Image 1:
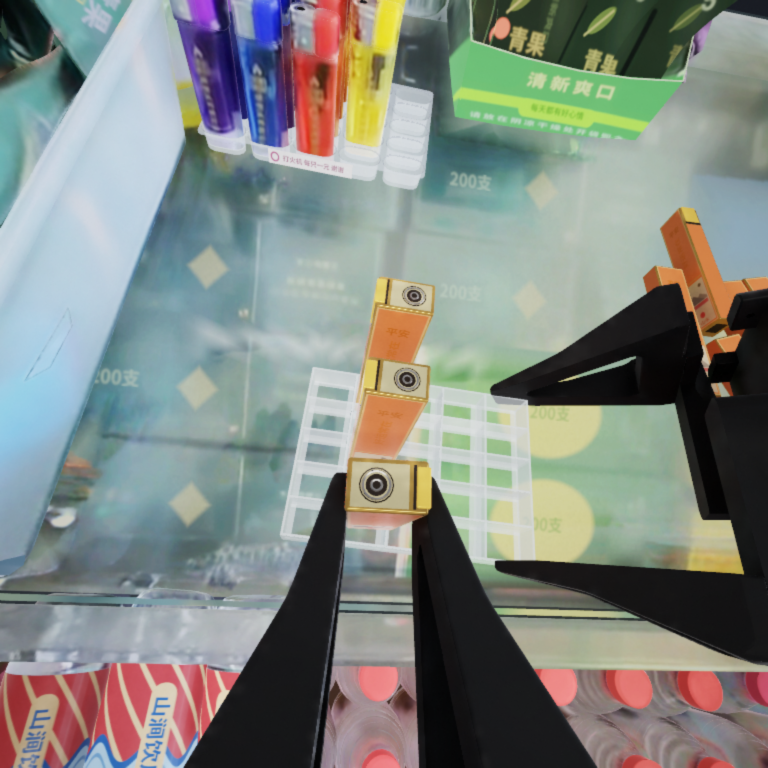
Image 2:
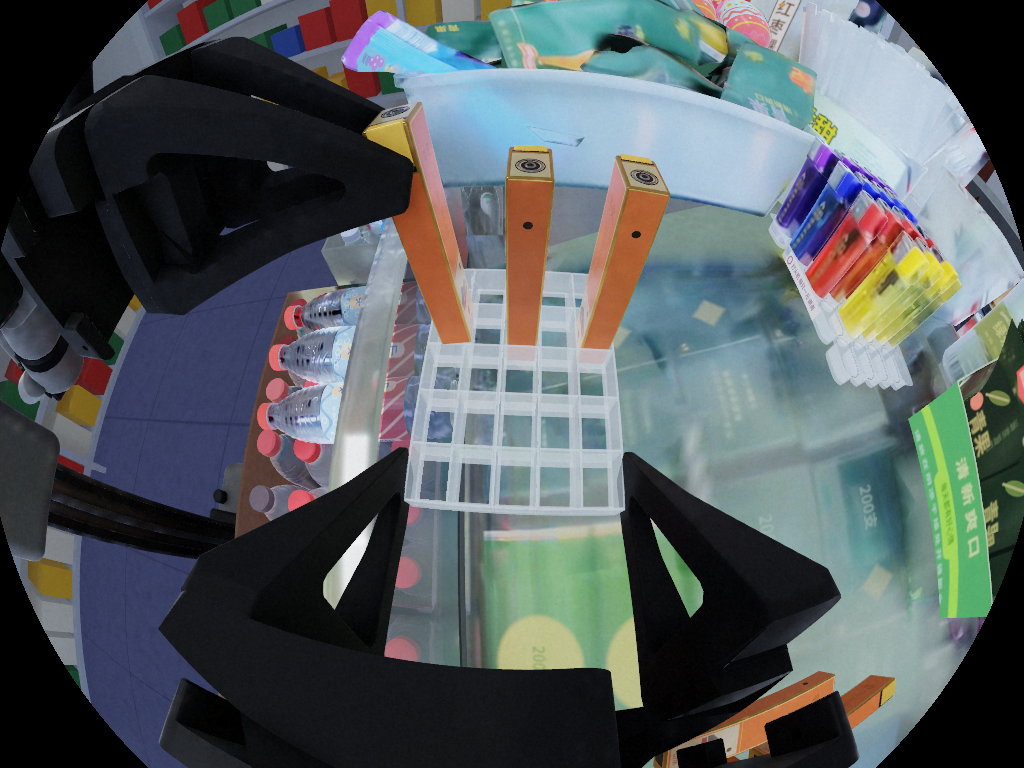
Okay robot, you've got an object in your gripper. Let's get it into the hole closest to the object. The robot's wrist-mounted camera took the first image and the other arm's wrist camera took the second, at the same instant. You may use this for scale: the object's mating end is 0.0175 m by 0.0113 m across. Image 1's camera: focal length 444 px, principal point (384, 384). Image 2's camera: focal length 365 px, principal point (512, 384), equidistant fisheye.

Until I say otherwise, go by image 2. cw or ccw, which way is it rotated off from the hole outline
ccw
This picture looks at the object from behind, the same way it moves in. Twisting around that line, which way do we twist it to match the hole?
Clockwise.
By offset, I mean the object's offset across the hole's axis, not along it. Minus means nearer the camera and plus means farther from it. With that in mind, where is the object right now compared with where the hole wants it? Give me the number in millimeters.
-3.6 mm
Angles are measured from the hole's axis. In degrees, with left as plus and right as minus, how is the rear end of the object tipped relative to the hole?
+4°
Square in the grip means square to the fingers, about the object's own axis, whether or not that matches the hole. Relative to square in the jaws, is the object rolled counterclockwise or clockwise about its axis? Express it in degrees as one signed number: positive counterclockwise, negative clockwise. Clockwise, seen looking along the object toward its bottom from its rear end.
-1
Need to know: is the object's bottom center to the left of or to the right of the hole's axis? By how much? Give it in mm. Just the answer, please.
3.0 mm right
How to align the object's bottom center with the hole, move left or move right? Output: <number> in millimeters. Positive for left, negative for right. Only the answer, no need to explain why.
3.0
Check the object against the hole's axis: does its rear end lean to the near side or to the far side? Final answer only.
far side
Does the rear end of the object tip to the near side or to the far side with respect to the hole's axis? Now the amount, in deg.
5 deg to the far side
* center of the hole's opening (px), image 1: (362, 524)
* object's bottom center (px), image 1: (370, 513)
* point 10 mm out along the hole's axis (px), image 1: (364, 520)
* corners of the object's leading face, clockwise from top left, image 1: (348, 497), (393, 499), (392, 530), (346, 528)
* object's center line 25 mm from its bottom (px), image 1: (373, 508)
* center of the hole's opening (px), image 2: (449, 322)
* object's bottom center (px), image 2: (458, 325)
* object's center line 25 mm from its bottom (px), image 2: (442, 277)
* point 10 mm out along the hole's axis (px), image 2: (445, 306)
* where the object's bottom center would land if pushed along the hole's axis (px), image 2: (458, 327)
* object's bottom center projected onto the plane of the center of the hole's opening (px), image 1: (369, 514)
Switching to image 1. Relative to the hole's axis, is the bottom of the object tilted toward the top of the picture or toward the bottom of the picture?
up
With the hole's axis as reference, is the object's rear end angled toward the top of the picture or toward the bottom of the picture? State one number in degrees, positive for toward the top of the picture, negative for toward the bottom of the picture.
-5
